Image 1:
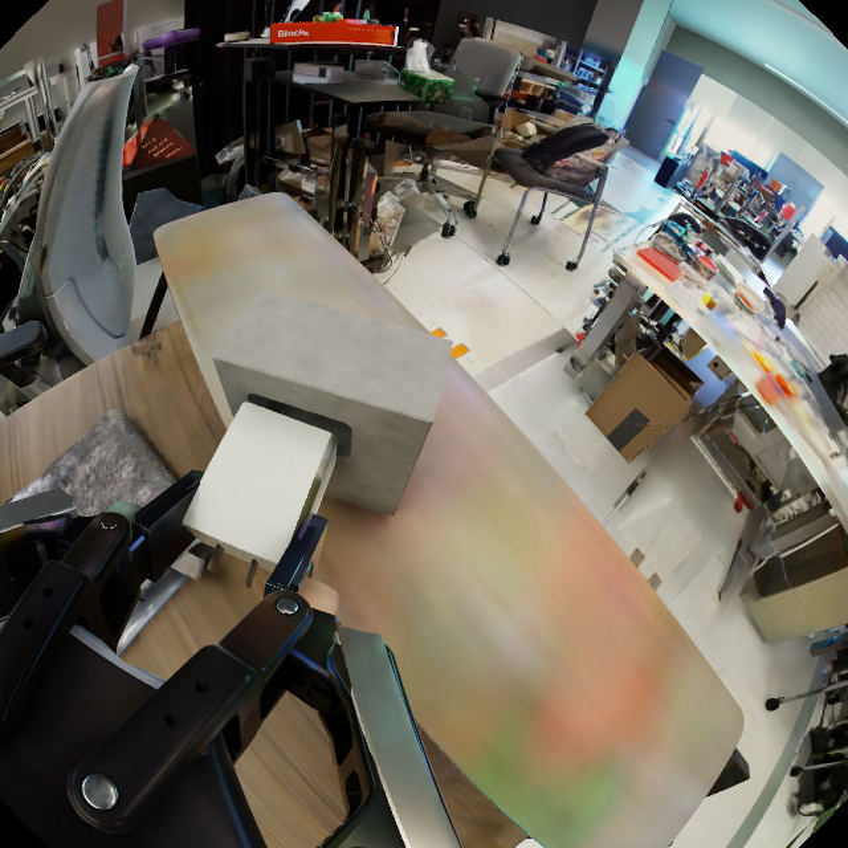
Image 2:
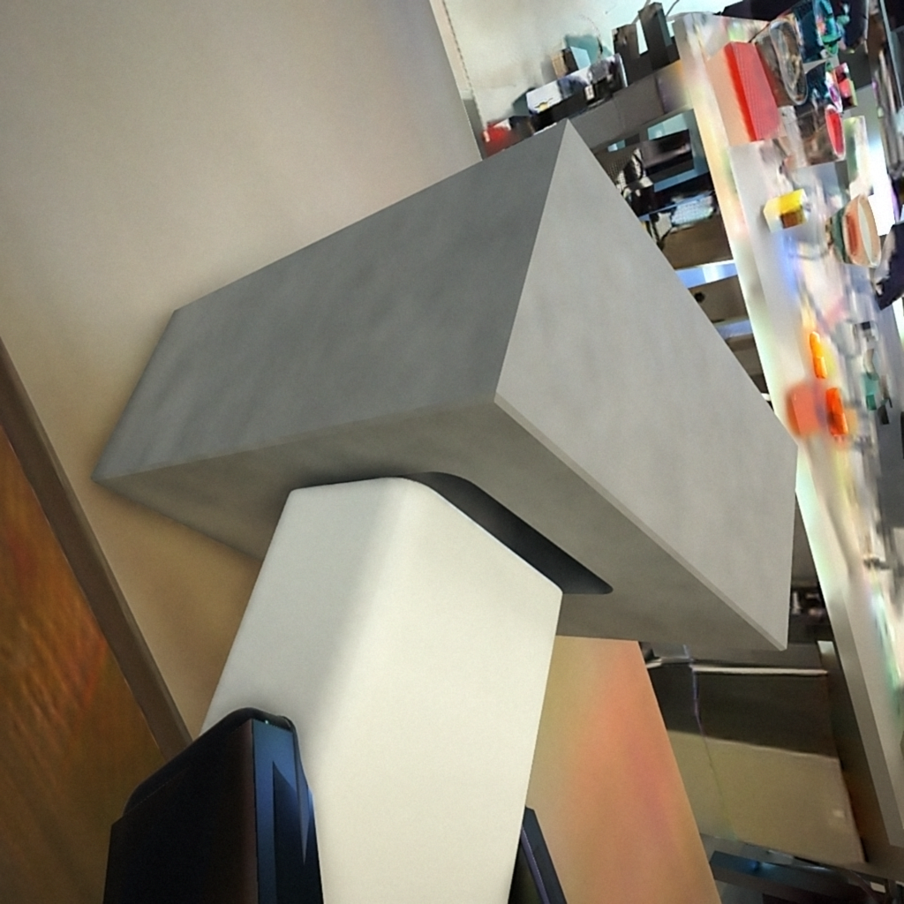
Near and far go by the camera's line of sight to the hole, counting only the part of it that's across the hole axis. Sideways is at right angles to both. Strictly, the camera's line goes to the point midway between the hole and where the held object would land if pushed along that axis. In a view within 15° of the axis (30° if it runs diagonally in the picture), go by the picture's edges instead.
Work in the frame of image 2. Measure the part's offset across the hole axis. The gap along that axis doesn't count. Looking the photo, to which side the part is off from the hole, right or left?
Left
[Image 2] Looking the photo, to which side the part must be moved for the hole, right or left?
Right
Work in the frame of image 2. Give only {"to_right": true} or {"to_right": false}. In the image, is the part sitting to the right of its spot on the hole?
{"to_right": false}
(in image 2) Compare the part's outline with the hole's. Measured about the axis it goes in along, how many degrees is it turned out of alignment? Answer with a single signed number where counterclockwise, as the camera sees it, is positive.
-2 degrees
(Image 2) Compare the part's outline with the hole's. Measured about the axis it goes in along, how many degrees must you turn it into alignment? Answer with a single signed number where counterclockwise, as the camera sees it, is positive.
+2 degrees
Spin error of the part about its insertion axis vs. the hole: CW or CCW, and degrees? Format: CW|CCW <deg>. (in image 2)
CW 2
